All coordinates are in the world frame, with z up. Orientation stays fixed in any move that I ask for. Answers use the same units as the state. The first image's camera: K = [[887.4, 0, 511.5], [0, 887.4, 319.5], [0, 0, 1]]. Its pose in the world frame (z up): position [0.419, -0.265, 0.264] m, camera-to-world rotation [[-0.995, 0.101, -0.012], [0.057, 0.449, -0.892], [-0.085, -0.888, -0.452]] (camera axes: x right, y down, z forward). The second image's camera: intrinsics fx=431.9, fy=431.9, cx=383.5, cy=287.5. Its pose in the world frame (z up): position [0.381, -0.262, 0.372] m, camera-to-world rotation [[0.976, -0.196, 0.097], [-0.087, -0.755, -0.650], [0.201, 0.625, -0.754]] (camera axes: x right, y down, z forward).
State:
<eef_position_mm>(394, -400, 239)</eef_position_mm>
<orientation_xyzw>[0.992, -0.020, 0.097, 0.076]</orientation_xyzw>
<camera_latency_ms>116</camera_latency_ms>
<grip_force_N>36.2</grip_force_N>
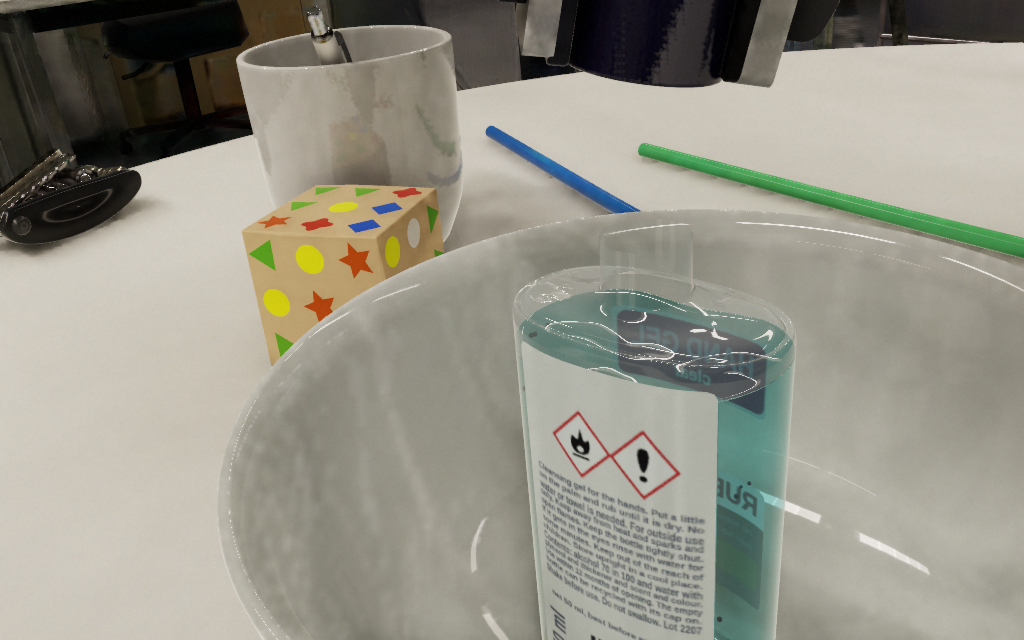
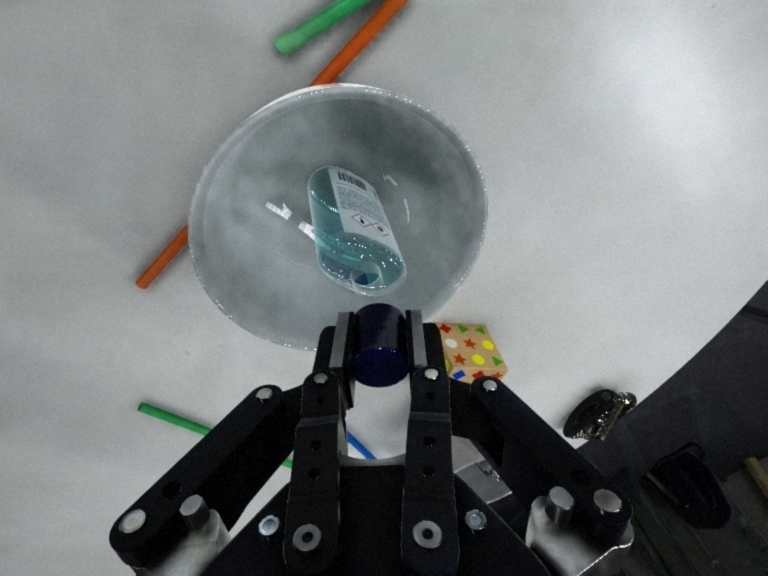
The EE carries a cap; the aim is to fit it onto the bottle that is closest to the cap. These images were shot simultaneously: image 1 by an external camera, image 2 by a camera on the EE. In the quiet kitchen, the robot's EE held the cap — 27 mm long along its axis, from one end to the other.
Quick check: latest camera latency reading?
116 ms
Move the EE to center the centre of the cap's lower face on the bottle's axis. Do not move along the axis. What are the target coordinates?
(394, -400, 239)
